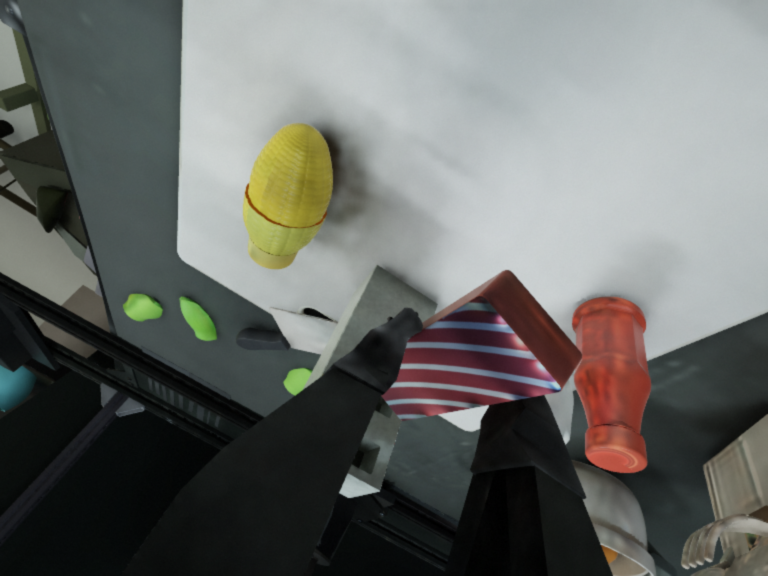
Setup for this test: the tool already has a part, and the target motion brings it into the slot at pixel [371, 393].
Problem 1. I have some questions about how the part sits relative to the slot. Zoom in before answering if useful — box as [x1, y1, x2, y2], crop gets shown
[200, 156, 620, 576]
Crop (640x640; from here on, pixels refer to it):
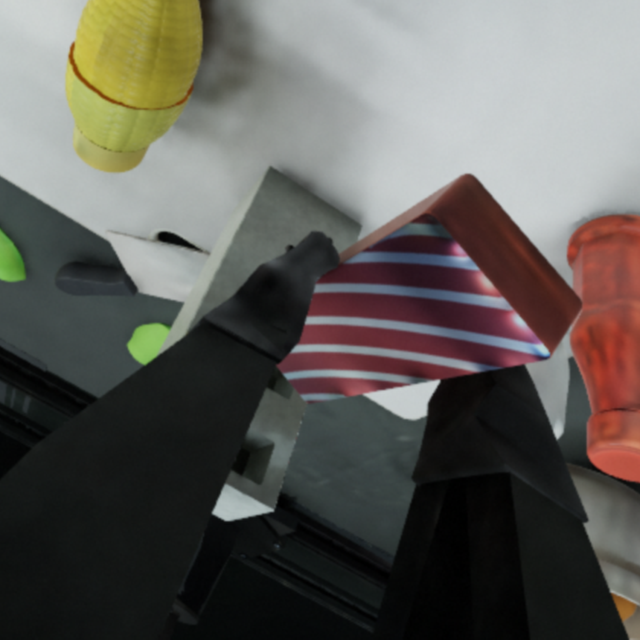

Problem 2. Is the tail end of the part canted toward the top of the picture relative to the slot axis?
no

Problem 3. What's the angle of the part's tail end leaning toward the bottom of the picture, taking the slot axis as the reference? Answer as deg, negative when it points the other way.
9

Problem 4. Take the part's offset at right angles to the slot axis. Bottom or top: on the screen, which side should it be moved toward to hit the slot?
top

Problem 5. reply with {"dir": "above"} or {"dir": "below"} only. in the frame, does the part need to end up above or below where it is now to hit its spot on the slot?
{"dir": "above"}

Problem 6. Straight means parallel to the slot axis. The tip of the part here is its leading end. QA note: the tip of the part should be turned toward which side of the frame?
Left

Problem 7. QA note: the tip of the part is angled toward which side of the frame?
Right

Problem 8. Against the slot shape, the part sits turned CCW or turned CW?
CW

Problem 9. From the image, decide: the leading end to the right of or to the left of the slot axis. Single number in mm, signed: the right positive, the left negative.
-9.1

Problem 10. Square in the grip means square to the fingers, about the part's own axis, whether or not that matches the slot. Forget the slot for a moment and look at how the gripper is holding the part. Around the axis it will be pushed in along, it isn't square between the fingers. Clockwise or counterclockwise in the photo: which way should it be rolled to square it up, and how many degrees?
counterclockwise, 21 degrees

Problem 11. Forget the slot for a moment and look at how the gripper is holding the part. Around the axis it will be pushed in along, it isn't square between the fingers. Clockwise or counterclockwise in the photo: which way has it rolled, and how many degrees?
clockwise, 21 degrees

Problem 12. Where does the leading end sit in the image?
(289, 349)

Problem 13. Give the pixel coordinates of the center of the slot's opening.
(260, 361)

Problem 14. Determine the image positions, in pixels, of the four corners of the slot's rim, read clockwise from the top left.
(232, 323), (301, 364), (289, 400), (216, 358)

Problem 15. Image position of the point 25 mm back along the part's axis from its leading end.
(336, 330)

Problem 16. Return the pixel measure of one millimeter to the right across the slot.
3.0

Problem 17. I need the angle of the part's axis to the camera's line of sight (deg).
25

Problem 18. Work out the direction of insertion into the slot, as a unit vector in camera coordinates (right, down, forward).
[-0.46, 0.49, 0.74]

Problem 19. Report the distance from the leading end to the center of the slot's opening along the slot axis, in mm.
36.0

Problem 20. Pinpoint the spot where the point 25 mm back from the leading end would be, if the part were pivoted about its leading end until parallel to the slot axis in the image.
(344, 313)

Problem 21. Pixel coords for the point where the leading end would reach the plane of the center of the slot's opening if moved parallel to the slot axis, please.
(231, 386)

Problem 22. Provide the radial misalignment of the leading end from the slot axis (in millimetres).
12.7
